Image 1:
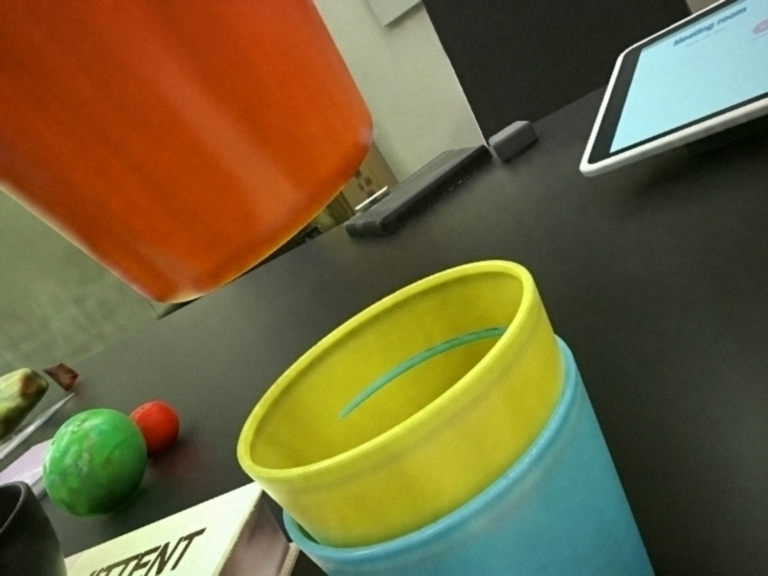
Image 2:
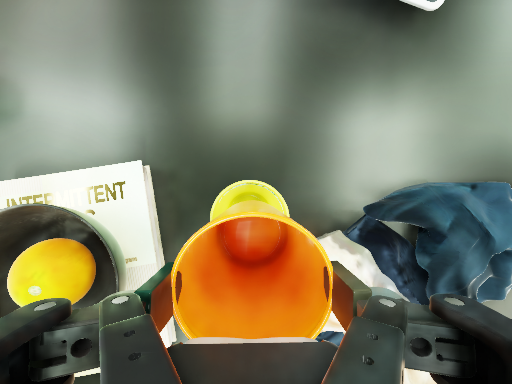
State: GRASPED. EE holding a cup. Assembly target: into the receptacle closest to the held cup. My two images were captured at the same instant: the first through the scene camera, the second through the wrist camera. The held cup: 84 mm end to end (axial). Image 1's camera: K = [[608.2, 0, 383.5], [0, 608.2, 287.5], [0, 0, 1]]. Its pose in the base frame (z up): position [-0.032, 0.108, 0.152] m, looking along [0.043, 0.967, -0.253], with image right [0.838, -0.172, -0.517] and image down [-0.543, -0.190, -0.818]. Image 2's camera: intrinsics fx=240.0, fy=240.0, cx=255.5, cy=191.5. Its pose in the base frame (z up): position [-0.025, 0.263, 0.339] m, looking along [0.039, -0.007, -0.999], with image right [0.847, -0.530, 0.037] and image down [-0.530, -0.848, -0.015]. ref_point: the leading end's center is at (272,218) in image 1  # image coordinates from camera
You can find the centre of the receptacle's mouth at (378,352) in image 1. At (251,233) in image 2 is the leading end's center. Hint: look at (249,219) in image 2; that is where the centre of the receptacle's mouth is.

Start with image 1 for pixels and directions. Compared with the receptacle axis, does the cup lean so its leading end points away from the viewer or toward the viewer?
away
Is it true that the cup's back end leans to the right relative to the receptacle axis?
no
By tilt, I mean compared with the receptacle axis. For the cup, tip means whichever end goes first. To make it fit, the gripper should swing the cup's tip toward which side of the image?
Left
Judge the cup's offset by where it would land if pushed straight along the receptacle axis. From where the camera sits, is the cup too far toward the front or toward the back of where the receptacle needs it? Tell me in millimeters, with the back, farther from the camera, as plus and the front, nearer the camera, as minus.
-6.6 mm
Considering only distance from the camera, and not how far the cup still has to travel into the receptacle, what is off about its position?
It is too close to the camera
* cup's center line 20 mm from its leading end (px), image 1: (205,139)
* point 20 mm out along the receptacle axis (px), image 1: (331,282)
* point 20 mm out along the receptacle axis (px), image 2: (250,222)
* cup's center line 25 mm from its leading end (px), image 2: (252,245)
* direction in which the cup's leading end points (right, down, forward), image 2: [-0.02, -0.16, 0.99]
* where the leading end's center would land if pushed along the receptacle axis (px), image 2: (251,227)
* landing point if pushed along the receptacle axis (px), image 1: (372,368)
